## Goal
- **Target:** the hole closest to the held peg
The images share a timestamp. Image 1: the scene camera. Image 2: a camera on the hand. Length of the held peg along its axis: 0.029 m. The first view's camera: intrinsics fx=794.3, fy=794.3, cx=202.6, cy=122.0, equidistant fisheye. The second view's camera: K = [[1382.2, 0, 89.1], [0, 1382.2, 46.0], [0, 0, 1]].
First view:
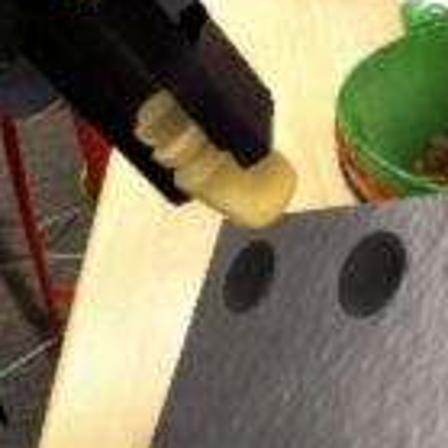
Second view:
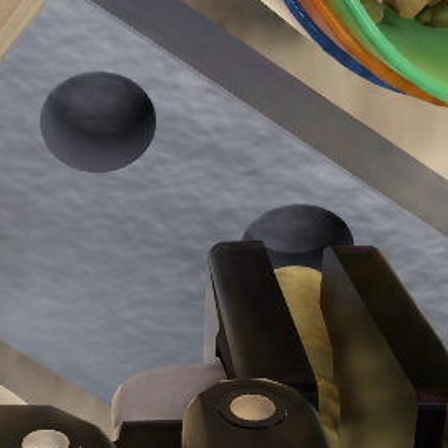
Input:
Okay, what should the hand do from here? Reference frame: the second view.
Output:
Tilt the held peg's tail end 3° left, pivoting on its leading end. Move the held peg 1 mm right and 9 mm to the far side. Then push it straight in.
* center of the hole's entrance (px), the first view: (370, 273)
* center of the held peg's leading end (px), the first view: (272, 197)
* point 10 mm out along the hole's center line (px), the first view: (335, 253)
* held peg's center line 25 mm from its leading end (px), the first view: (167, 123)
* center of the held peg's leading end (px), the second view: (288, 303)
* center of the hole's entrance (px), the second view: (296, 251)
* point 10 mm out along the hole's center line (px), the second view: (296, 295)
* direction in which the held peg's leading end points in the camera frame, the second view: [0.07, -0.47, 0.88]
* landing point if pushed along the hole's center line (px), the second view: (288, 203)
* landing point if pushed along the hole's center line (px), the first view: (353, 245)
